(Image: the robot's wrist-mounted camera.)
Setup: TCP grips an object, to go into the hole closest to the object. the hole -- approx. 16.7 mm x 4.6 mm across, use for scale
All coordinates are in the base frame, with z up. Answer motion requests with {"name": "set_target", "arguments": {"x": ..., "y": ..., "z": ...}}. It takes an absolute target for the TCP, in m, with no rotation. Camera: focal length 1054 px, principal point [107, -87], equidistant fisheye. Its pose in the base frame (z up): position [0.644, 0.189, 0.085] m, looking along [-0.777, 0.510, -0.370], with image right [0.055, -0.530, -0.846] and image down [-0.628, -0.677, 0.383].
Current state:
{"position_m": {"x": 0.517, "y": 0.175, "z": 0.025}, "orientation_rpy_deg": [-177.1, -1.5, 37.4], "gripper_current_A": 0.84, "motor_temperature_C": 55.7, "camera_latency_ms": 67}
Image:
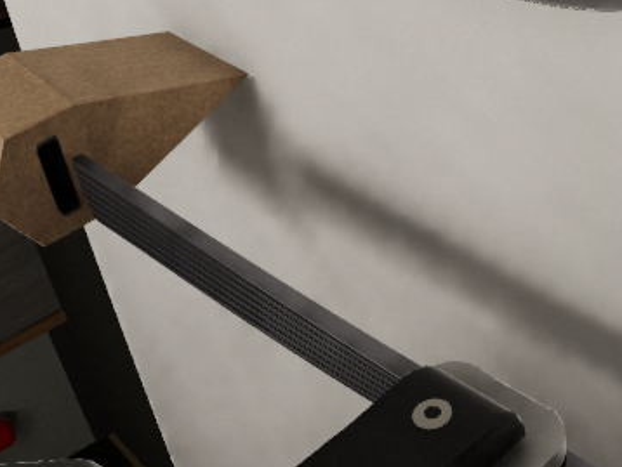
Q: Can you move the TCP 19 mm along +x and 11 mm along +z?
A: {"name": "set_target", "arguments": {"x": 0.536, "y": 0.175, "z": 0.036}}

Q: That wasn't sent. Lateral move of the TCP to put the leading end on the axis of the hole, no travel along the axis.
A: {"name": "set_target", "arguments": {"x": 0.519, "y": 0.176, "z": 0.028}}

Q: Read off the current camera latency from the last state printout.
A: 67 ms
